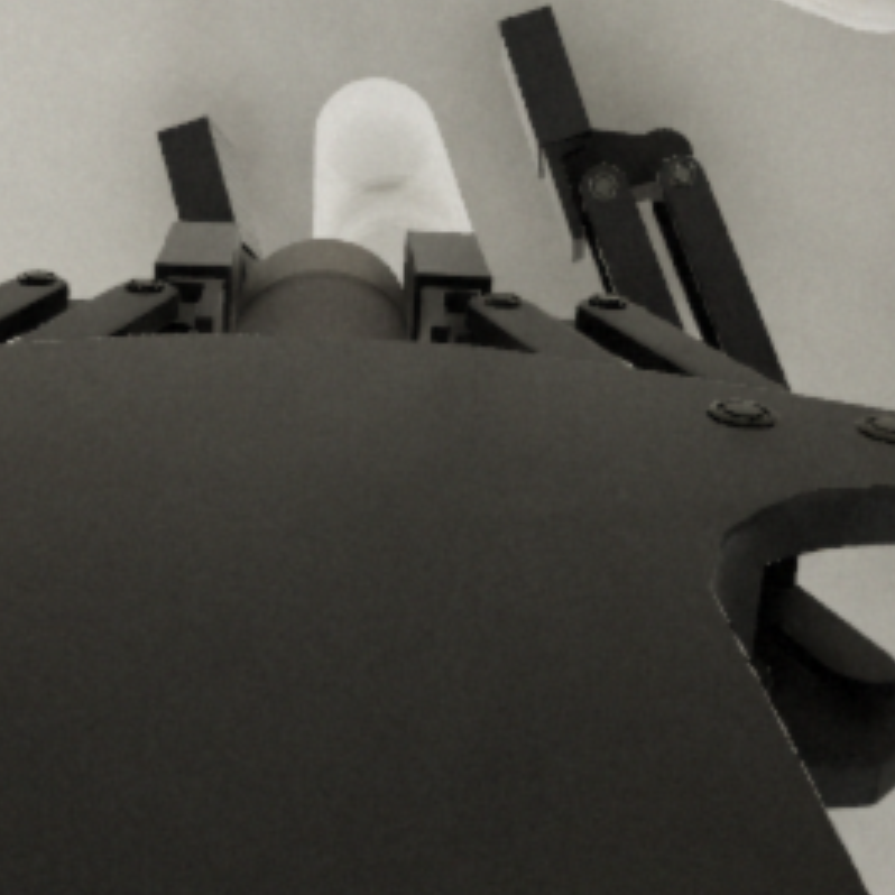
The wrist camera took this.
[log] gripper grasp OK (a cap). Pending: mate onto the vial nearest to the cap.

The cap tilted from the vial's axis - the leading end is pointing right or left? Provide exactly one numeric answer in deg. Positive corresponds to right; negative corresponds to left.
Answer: 0.3
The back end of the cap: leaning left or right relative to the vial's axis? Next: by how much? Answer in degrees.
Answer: 0.3 degrees left
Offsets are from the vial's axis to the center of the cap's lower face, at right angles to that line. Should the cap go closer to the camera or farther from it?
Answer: Closer
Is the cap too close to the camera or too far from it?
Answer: Too far
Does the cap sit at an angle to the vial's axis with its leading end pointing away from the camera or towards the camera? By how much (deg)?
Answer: 3.4 degrees towards
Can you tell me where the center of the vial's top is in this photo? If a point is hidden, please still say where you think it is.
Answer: (399, 285)
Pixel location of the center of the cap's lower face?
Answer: (321, 317)
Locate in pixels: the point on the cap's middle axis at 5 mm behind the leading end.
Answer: (321, 334)
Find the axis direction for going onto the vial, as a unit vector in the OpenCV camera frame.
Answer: [0.00, -0.30, 0.95]
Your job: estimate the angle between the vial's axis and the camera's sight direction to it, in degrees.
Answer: 18.1
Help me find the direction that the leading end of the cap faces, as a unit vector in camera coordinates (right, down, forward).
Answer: [0.00, -0.36, 0.93]
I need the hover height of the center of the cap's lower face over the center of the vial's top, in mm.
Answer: 3
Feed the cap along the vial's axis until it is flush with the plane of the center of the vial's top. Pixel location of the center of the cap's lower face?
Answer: (321, 310)
